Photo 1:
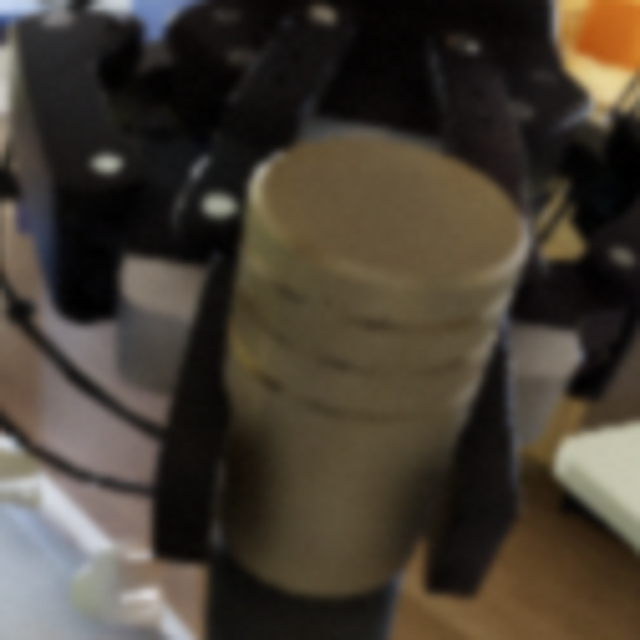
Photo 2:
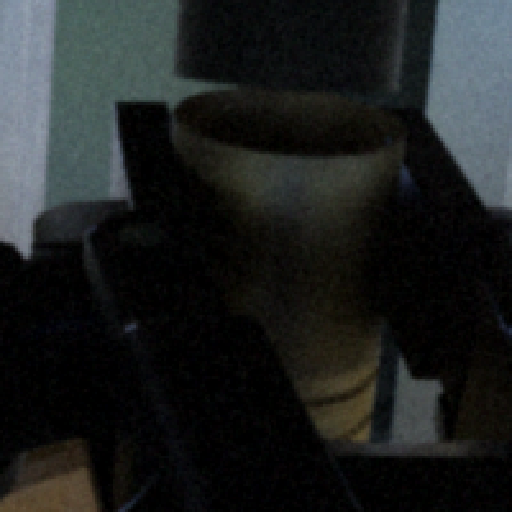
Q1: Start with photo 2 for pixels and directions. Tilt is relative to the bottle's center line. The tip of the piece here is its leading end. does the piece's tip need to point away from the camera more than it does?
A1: yes
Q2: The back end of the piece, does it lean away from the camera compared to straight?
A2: Yes
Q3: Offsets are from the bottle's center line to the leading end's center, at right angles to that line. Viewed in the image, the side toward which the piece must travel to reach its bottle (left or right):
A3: Left
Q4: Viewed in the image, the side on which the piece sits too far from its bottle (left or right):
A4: Right
